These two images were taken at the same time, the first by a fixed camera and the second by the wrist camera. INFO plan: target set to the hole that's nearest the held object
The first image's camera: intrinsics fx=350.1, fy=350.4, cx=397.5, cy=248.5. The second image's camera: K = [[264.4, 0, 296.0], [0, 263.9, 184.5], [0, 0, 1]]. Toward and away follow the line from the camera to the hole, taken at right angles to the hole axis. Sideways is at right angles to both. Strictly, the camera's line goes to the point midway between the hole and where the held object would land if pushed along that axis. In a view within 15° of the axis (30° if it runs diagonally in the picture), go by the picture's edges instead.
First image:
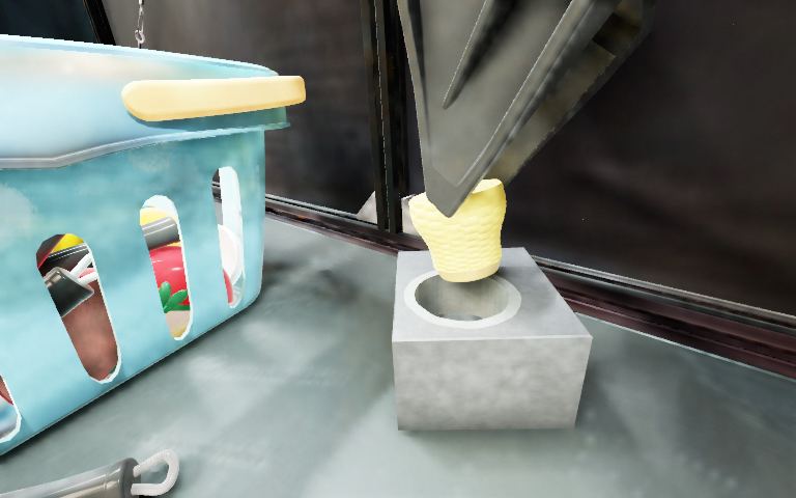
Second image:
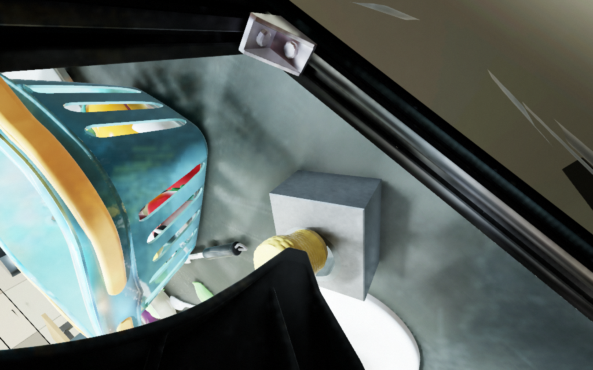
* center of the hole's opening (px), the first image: (460, 293)
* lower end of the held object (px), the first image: (469, 270)
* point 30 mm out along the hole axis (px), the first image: (462, 223)
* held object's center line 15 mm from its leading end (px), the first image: (463, 237)
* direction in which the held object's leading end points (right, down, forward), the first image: [0.23, 0.94, 0.26]
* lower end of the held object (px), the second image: (312, 246)
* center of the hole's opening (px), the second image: (309, 255)
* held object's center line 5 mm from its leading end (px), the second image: (307, 250)
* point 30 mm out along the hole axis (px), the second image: (288, 285)
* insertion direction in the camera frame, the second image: [0.48, -0.43, 0.77]
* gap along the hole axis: 4 mm
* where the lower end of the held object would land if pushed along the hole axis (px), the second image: (314, 243)
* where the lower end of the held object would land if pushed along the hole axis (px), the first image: (469, 279)
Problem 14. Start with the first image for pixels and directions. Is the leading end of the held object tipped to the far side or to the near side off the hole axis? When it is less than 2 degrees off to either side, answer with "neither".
near side
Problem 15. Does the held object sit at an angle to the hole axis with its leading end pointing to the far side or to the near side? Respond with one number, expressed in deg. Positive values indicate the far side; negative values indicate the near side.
-6
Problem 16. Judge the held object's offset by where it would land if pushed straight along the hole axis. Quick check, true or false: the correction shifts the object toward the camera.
True
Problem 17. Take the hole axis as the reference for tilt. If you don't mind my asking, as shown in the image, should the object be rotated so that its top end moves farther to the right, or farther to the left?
Its top end should move 12° farther to the right.
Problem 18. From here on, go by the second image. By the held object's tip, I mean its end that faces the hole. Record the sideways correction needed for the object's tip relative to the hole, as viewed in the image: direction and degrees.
Left, 13°
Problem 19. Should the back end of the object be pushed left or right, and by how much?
Right, 13°
